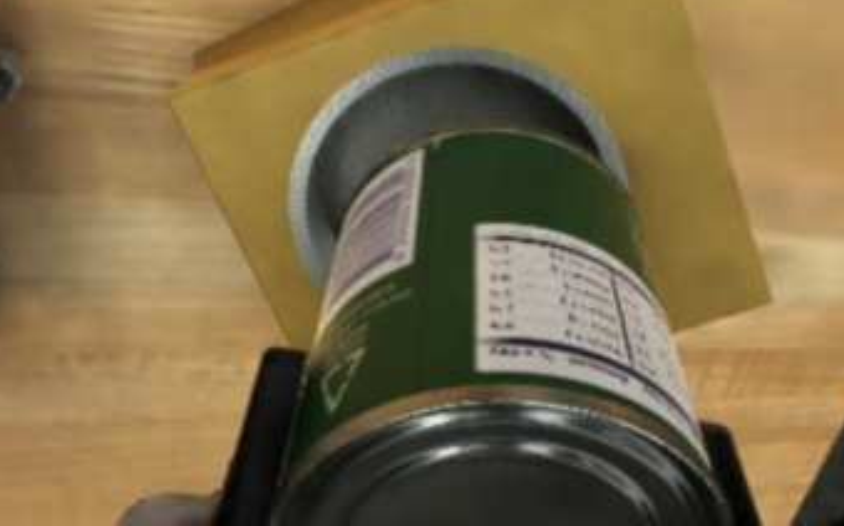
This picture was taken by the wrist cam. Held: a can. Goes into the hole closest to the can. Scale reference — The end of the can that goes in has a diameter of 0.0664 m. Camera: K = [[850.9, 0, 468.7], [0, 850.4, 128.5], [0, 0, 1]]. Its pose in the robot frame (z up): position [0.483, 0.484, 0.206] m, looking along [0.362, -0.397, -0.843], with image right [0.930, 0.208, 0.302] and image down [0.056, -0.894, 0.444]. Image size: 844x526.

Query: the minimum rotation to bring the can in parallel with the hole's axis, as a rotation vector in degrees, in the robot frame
[-9, -3, -3]
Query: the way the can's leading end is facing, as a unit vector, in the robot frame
[0.30, 0.07, -0.95]
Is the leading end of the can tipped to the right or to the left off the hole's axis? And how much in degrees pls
1° left
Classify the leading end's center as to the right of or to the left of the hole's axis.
Right
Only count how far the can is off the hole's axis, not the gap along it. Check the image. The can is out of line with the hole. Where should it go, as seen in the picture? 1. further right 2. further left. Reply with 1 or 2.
2
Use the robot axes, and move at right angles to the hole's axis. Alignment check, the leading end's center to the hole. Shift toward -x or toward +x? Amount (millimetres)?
7.5 mm -x
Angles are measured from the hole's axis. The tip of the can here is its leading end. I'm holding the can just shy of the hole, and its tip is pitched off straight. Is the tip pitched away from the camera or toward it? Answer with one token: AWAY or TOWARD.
TOWARD
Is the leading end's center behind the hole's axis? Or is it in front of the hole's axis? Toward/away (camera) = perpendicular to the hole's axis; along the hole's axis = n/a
Behind
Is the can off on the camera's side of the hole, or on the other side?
the other side
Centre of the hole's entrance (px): [458, 212]
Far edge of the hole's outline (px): [456, 345]
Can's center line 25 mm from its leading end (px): [491, 332]
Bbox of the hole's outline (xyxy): [306, 64, 612, 344]
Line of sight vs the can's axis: 36°
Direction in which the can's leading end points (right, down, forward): [0.00, -0.47, 0.88]
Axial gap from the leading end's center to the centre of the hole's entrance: 8.2 mm
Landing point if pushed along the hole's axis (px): [489, 238]
